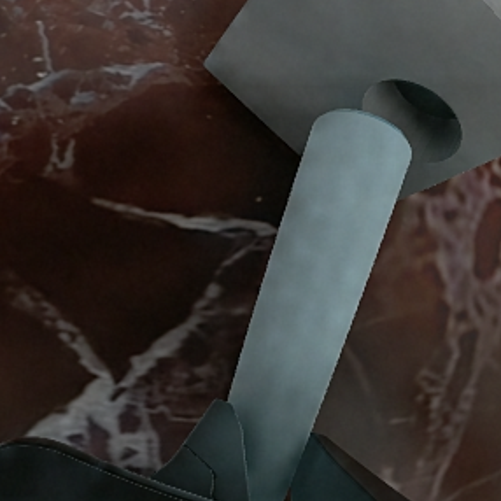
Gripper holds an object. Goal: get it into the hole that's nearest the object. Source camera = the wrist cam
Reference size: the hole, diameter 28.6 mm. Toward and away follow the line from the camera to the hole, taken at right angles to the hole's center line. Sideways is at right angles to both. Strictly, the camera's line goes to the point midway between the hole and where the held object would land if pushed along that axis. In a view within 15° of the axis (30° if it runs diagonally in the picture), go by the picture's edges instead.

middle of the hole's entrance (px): (410,123)
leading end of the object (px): (364,133)
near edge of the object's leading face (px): (379,111)
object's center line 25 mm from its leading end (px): (336,215)
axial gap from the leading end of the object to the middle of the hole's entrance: 4 mm
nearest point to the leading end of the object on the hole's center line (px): (404,134)
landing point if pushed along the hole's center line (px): (371,123)
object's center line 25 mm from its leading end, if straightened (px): (319,200)
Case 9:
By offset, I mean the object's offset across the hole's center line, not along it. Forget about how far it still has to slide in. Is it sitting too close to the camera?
No
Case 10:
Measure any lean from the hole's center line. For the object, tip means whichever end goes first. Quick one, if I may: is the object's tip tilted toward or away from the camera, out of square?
Toward
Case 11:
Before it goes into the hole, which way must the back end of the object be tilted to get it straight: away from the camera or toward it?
The back end must be tilted 7° toward the camera.
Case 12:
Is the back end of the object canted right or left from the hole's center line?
right
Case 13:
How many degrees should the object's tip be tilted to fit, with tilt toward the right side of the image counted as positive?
12°
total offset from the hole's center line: 12 mm
